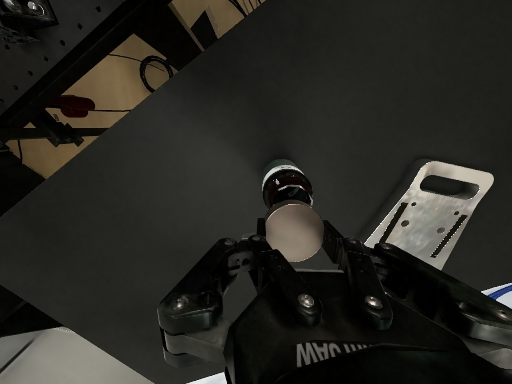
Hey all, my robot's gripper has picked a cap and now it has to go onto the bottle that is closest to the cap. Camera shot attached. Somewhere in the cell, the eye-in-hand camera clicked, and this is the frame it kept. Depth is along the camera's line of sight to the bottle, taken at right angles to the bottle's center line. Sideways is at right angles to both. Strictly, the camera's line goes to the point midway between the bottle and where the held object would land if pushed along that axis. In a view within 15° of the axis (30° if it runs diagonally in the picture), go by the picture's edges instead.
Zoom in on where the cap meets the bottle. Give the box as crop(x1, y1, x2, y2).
crop(230, 160, 330, 260)
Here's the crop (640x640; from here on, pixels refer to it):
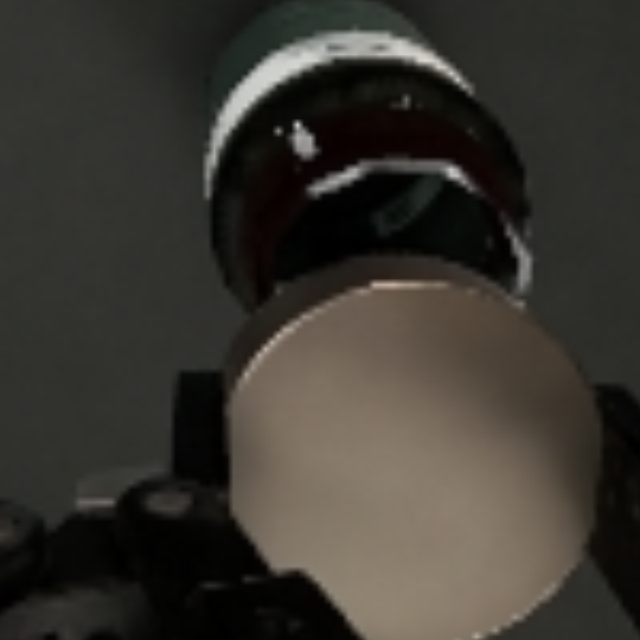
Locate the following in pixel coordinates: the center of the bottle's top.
(393, 285)
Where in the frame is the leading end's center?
(386, 425)
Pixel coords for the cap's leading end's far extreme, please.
(443, 578)
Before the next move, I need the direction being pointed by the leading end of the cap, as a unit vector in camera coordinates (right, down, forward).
[0.02, -0.18, 0.98]
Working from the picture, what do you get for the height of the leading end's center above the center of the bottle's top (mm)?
30 mm
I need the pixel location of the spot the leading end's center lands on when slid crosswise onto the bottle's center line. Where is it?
(429, 373)
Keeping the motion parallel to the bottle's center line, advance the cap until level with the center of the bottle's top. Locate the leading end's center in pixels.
(357, 331)
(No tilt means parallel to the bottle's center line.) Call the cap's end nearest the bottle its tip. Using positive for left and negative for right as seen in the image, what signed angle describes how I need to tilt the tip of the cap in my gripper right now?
-4°
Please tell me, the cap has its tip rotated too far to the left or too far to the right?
Too far to the left.
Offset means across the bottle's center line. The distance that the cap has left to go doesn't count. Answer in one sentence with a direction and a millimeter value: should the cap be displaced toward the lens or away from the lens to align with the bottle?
It should be displaced 6 mm toward the lens.
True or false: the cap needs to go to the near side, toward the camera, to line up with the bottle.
True
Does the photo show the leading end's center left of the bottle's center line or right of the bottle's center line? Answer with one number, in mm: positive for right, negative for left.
-9
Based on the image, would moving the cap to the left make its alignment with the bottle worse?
Yes
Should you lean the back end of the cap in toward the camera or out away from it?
away
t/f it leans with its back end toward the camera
true
